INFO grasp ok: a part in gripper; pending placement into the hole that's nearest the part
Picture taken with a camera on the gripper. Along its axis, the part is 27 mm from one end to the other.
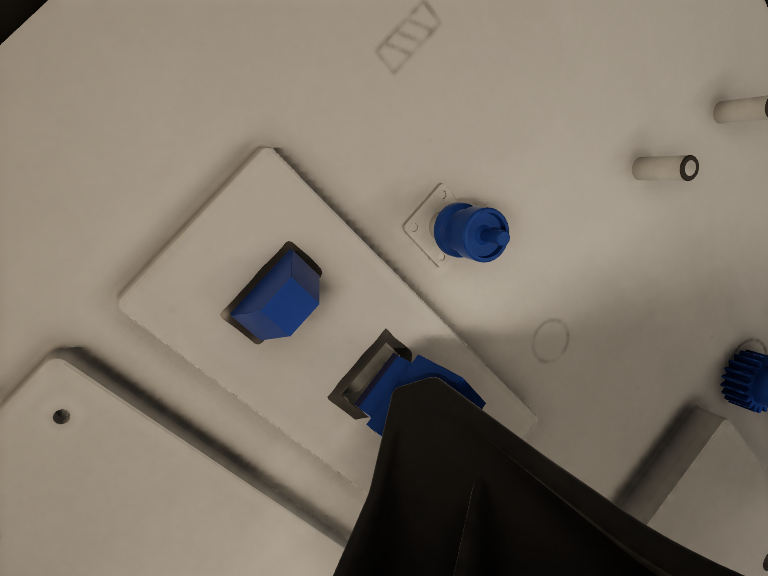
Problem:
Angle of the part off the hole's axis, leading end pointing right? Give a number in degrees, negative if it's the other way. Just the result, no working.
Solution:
-12
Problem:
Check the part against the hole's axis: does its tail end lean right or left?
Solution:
Right
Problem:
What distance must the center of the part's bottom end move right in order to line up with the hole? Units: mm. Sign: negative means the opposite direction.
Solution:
+0.2
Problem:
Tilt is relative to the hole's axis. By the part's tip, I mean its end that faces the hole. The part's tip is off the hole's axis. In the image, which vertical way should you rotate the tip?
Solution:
Down
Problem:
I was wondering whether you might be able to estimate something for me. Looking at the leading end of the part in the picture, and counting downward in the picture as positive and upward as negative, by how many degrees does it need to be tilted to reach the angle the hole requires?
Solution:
+4°
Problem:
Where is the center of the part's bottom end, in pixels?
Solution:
(382, 385)
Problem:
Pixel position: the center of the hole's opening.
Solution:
(375, 379)
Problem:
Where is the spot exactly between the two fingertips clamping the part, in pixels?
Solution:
(431, 397)
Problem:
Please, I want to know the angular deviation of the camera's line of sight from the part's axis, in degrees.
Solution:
42
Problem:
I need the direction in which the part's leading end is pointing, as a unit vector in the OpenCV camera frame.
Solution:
[-0.57, -0.22, 0.79]
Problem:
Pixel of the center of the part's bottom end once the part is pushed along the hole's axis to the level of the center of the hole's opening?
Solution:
(375, 380)
